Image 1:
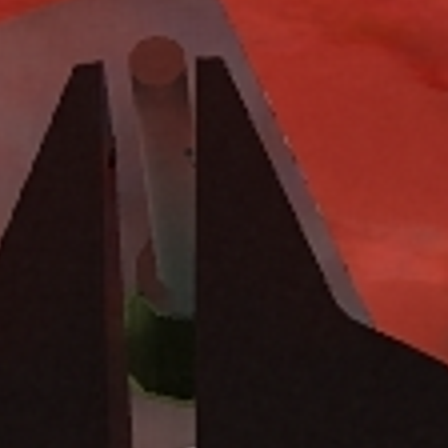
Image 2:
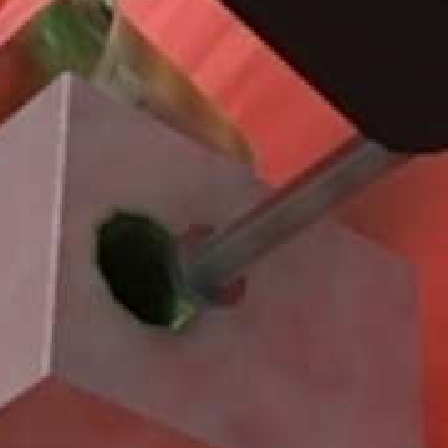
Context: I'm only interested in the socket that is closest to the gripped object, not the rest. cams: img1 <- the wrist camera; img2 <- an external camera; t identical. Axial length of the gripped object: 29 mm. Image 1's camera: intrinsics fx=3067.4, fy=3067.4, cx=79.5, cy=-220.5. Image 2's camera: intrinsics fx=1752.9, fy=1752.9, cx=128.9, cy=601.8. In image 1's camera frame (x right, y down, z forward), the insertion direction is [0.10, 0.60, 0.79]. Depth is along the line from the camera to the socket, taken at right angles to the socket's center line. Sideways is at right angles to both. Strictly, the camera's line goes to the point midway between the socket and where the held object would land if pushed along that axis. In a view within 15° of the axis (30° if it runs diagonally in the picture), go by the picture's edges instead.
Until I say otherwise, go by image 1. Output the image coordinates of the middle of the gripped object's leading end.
(185, 286)
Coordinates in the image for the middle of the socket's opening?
(183, 336)
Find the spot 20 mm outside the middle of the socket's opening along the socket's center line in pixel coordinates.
(158, 183)
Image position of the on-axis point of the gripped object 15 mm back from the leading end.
(171, 175)
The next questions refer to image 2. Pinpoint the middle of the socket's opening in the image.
(146, 269)
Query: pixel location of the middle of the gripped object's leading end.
(191, 280)
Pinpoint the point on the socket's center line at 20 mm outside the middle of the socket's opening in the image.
(349, 128)
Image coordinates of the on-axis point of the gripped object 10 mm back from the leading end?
(286, 213)
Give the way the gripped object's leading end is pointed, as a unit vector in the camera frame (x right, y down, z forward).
[-0.60, 0.30, 0.75]
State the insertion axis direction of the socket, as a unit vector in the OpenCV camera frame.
[-0.62, 0.30, 0.73]
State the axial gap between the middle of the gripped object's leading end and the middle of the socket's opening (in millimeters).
2.4
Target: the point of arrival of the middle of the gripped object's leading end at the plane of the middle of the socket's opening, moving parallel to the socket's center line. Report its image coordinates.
(169, 294)
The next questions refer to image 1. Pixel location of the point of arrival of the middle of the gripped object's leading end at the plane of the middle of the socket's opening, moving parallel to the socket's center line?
(187, 303)
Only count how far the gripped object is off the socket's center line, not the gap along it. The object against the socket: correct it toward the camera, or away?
toward the camera
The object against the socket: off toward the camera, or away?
away
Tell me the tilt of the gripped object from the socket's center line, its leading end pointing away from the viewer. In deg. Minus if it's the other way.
1
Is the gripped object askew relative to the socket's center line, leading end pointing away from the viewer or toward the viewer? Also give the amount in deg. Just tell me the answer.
1 degree away
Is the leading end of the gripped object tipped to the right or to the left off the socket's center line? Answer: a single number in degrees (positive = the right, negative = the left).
-1
